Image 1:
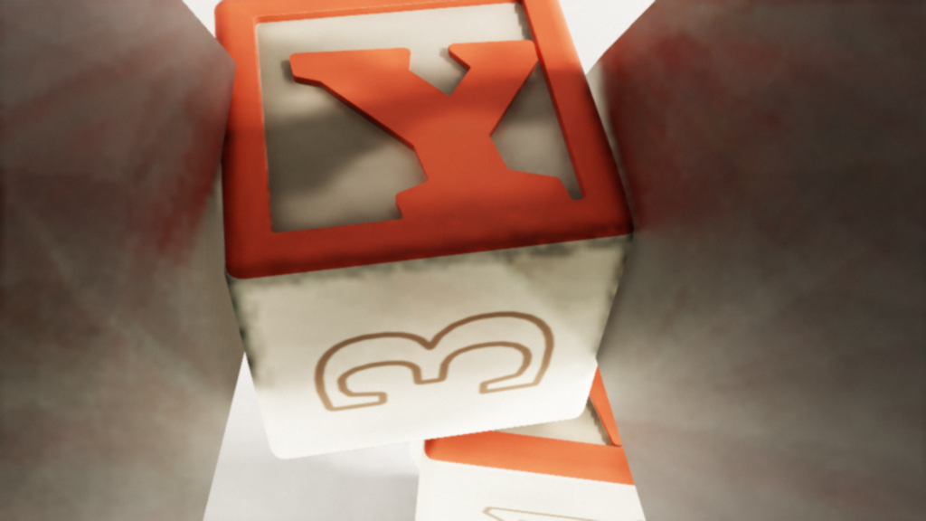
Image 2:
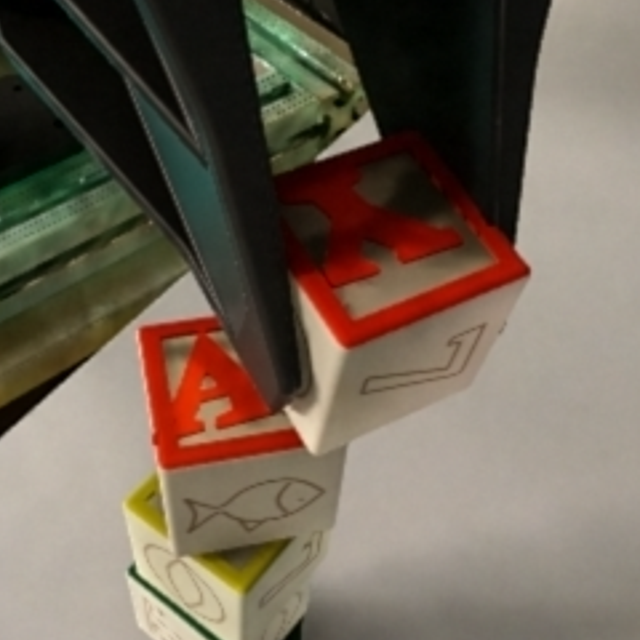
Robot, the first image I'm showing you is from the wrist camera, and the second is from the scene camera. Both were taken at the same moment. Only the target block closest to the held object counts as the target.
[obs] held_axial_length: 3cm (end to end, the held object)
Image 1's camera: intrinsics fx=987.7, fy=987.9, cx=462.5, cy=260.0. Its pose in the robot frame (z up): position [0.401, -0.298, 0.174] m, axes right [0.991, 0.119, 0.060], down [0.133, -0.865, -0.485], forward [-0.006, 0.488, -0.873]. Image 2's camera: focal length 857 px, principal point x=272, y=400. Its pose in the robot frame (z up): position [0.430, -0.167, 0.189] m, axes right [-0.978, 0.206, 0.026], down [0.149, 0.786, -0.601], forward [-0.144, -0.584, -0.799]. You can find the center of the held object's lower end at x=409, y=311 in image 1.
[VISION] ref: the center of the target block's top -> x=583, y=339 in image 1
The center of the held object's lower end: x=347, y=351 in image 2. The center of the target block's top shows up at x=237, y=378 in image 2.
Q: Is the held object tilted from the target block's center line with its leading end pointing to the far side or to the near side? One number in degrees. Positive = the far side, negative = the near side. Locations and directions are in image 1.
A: -7

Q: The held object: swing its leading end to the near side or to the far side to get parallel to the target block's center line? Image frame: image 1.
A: Far side

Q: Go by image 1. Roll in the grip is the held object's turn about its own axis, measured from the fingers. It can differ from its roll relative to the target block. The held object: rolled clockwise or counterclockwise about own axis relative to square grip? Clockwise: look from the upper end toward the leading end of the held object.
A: Counterclockwise

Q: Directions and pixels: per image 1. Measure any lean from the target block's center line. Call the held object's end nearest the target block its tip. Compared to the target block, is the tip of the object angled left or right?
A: Right.

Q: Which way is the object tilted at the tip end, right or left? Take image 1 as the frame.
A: Right

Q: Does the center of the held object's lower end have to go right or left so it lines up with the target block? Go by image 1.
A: Right

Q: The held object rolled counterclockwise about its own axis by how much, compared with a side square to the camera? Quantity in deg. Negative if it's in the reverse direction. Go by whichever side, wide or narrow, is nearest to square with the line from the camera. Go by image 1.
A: 8

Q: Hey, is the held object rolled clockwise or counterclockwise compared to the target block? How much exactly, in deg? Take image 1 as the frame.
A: 16° counterclockwise

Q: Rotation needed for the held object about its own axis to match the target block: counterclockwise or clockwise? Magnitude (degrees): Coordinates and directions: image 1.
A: 16° clockwise
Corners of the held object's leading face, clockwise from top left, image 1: x=255, y=215, x=521, y=186, x=586, y=421, x=272, y=466
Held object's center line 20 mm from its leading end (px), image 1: x=410, y=186
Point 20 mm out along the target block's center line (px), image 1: x=621, y=244
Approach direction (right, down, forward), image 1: [-0.06, 0.48, 0.87]
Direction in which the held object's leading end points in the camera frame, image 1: [-0.04, 0.59, 0.81]
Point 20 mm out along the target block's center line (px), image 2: x=237, y=291
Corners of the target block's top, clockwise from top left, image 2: x=133, y=322, x=307, y=298, x=352, y=439, x=156, y=471
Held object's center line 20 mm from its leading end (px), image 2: x=369, y=274
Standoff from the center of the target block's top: 2.0 mm
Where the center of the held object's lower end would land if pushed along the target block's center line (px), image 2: x=346, y=359
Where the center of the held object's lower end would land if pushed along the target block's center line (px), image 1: x=409, y=320
